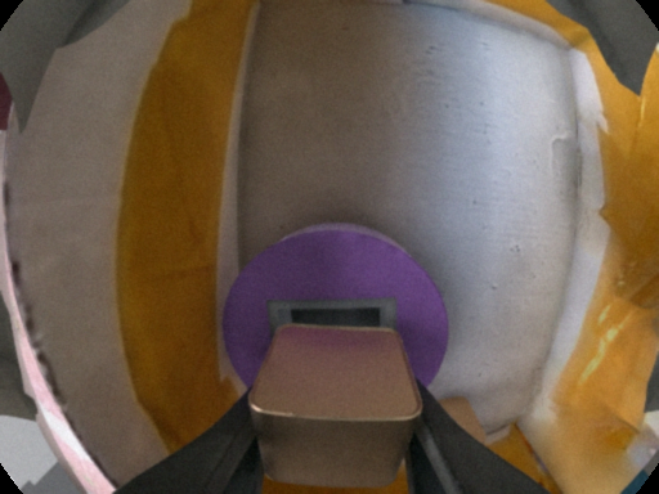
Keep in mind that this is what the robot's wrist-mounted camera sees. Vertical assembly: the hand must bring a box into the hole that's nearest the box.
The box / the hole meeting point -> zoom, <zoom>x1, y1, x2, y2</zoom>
<zoom>210, 210, 490, 490</zoom>
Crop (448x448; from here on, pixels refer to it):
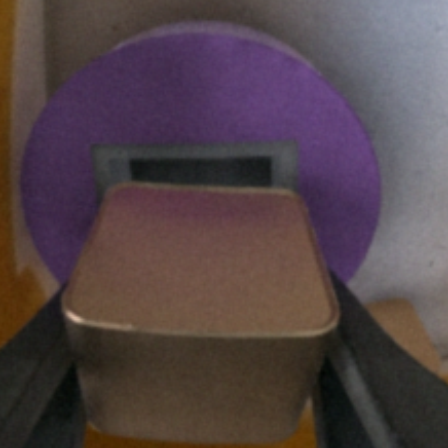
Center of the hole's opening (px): [196, 223]
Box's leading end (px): [202, 248]
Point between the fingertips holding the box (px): [200, 285]
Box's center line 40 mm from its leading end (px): [196, 373]
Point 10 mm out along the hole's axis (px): [194, 242]
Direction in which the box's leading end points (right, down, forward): [0.05, -0.24, 0.97]
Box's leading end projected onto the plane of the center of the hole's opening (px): [204, 224]
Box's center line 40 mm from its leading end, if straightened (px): [191, 365]

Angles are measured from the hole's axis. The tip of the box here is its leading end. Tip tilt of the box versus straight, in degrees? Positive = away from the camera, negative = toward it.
-4°

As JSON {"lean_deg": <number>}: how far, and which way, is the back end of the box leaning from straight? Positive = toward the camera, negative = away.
{"lean_deg": -4}

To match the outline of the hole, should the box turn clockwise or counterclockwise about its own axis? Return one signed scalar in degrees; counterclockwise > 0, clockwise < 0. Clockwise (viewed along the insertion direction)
5

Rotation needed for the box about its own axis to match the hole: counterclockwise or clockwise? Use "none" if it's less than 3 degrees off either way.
Counterclockwise

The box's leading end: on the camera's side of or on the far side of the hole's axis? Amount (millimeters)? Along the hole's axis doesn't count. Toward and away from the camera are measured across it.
Far side, 0.2 mm

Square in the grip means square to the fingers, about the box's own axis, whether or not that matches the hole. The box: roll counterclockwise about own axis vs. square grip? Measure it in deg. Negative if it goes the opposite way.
-3
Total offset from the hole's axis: 2.3 mm
